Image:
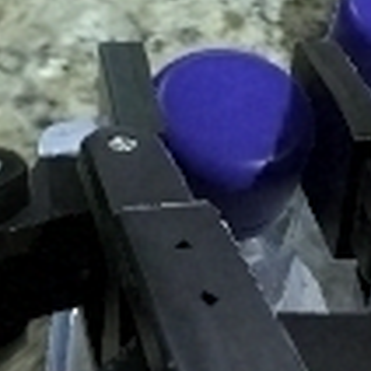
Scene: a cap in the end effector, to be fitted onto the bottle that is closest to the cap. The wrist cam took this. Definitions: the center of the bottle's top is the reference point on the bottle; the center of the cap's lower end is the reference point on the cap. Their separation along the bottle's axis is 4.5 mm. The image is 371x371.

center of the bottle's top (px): (240,214)
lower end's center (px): (211,175)
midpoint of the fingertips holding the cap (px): (212,97)
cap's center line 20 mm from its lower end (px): (231,105)
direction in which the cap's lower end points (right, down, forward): [-0.05, 0.64, 0.77]
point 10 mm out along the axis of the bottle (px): (250,179)
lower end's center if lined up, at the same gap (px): (244,198)
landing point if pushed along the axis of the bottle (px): (207,191)
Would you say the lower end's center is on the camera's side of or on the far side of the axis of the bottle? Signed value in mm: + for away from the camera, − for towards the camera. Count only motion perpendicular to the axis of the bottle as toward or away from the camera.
3.0
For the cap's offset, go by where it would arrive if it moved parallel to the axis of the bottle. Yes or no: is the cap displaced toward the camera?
No
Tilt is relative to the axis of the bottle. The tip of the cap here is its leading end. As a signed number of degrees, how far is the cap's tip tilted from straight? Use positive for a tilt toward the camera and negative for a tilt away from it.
-3°
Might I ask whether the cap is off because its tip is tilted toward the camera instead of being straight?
No
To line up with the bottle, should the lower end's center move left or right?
right
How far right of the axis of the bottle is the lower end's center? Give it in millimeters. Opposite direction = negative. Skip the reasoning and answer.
-6.8
